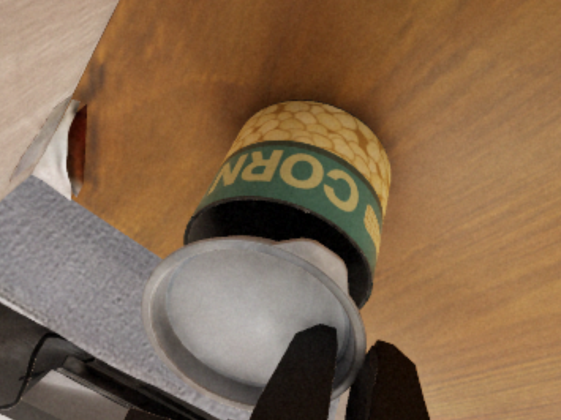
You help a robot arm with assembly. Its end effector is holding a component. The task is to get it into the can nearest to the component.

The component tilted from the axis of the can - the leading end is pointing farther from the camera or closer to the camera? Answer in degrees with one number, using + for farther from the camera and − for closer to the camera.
15
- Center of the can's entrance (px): (275, 269)
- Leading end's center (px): (256, 317)
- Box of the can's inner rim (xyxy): [188, 199, 368, 323]
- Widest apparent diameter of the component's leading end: 195 px
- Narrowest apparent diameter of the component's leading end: 143 px
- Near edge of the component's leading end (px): (284, 242)
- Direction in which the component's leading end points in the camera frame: [0.19, -0.50, 0.84]
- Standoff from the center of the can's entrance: 20 mm
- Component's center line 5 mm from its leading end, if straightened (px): (251, 331)
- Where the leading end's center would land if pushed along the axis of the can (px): (274, 268)
